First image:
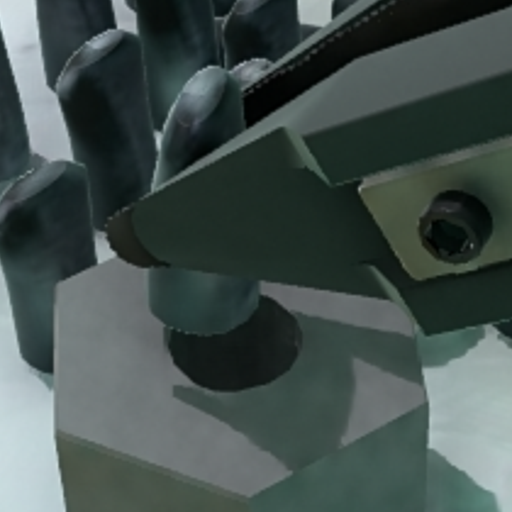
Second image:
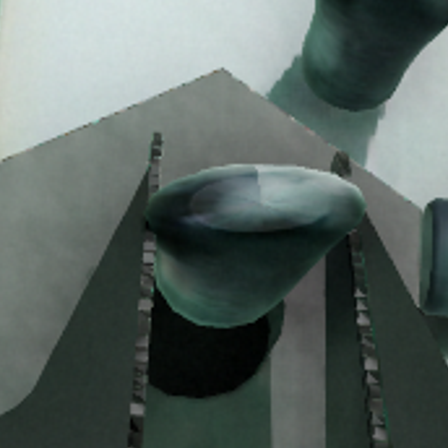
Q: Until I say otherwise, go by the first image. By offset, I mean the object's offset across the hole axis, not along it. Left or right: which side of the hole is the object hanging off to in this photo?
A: left
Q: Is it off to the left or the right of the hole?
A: left
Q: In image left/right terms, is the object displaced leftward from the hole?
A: Yes
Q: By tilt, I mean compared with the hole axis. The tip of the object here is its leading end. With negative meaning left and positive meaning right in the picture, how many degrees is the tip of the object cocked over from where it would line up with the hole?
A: -2.8°
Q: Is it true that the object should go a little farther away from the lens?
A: No
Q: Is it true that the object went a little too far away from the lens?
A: Yes
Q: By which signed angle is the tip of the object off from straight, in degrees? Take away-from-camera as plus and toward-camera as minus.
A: -1.8°
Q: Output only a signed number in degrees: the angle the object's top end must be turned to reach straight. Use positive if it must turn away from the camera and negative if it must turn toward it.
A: -1.8
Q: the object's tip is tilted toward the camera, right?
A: yes
